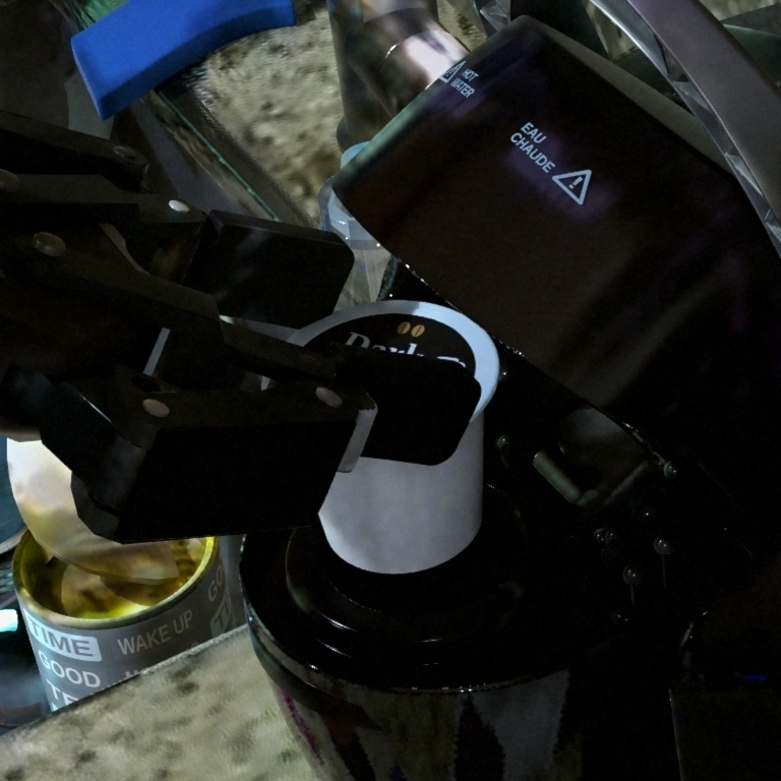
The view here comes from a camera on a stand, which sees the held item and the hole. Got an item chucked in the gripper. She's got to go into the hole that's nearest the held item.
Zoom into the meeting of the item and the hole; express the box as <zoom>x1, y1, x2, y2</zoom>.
<zoom>170, 350, 550, 730</zoom>
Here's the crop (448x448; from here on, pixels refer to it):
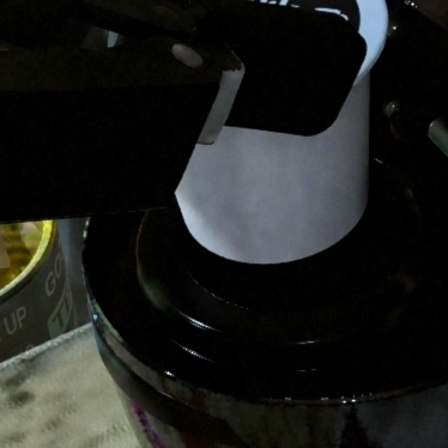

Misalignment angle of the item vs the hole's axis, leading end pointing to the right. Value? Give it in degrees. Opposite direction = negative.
0

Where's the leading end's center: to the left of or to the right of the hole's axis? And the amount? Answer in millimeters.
3.5 mm left

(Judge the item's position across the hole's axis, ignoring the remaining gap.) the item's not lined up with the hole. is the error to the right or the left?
to the left

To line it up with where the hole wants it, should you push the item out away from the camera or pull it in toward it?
Pull in

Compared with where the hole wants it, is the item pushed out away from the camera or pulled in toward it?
Pushed out
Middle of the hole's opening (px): [298, 226]
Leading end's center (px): [275, 198]
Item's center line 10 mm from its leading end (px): [269, 160]
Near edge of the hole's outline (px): [311, 310]
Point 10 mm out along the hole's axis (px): [292, 188]
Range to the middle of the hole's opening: 61.2 cm
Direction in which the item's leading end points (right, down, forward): [0.12, 0.76, 0.64]
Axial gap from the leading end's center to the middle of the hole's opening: 6.5 mm
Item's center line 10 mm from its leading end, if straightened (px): [269, 160]
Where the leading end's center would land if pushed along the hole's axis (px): [279, 223]
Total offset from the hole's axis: 3.9 mm
